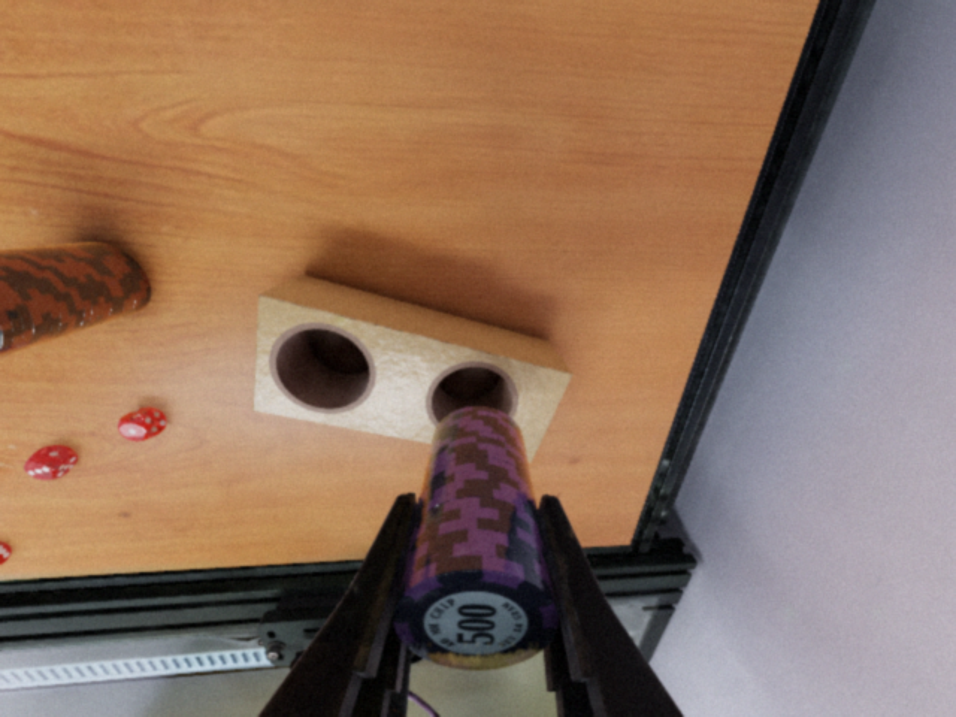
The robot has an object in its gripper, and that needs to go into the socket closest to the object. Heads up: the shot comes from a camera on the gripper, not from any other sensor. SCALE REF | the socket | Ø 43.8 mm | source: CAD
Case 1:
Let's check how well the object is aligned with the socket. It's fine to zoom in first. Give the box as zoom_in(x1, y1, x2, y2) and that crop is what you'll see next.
zoom_in(200, 180, 680, 660)
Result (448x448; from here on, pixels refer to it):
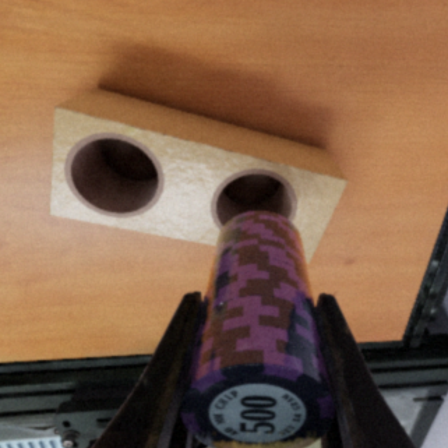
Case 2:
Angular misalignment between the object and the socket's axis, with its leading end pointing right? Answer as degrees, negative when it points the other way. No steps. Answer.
+5
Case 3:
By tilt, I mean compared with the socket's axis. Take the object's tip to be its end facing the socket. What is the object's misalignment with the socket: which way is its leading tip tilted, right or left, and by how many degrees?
Right, 5 degrees
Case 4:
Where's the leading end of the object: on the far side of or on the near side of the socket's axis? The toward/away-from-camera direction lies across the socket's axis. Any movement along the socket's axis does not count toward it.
near side
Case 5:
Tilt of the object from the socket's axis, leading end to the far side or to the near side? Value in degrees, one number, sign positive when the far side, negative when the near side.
+2
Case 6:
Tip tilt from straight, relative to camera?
2° away from the camera.
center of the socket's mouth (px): (254, 208)
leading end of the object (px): (259, 247)
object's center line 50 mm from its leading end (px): (258, 347)
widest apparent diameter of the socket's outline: 76 px
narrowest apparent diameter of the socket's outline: 64 px
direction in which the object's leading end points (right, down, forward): [0.01, -0.39, 0.92]
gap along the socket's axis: 37 mm
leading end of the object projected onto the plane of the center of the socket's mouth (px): (253, 205)
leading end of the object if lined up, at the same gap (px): (260, 250)
